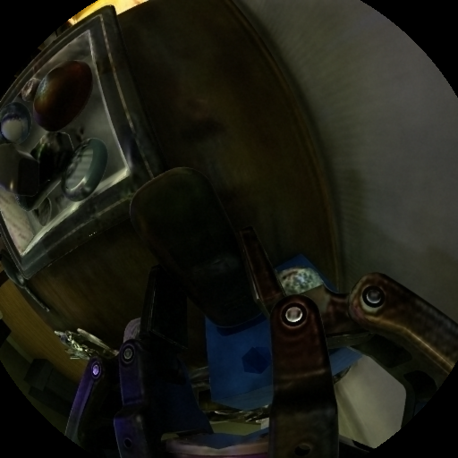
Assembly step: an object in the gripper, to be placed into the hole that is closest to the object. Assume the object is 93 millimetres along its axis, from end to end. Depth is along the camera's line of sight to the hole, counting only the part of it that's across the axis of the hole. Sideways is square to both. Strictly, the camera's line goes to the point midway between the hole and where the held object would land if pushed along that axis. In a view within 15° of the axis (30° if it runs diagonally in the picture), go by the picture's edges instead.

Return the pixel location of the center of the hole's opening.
(244, 318)

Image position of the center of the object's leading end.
(244, 317)

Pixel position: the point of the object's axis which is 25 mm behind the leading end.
(228, 295)

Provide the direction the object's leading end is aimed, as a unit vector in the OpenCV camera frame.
[0.40, 0.79, 0.46]

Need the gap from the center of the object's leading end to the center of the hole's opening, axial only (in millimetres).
0.9

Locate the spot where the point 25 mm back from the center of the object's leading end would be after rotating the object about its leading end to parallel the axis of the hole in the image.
(225, 293)

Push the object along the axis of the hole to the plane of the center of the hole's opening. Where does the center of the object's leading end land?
(244, 318)

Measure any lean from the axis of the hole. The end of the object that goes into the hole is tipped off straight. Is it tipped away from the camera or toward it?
away

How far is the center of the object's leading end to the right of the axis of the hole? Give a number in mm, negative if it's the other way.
0.0

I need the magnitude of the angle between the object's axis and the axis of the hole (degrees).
6.1
